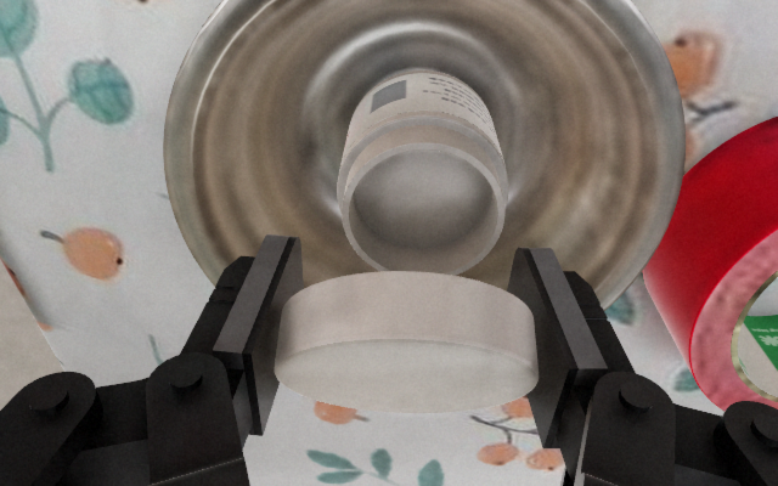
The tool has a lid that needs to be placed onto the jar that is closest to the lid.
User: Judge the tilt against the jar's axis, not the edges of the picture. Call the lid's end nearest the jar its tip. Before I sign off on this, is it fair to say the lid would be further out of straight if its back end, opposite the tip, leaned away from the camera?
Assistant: Yes
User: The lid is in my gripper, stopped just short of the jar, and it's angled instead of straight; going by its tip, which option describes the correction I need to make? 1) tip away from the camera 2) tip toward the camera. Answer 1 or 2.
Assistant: 1
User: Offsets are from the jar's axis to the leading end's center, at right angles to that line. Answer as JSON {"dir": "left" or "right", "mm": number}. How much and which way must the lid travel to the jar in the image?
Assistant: {"dir": "right", "mm": 4.0}
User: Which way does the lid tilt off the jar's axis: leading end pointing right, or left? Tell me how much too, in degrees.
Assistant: Right, 1 deg
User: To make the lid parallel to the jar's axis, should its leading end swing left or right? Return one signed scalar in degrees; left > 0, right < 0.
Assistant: +1
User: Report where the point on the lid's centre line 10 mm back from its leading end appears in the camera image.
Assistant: [405, 373]
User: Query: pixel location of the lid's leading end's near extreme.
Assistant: [402, 270]
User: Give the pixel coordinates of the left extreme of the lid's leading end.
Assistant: [284, 323]
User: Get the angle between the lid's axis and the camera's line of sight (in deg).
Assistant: 69 deg
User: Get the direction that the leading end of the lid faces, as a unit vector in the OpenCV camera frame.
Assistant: [0.04, -0.87, 0.49]
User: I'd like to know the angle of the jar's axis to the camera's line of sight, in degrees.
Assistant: 32 deg
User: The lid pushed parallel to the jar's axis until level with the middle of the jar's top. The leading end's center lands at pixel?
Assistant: [407, 219]
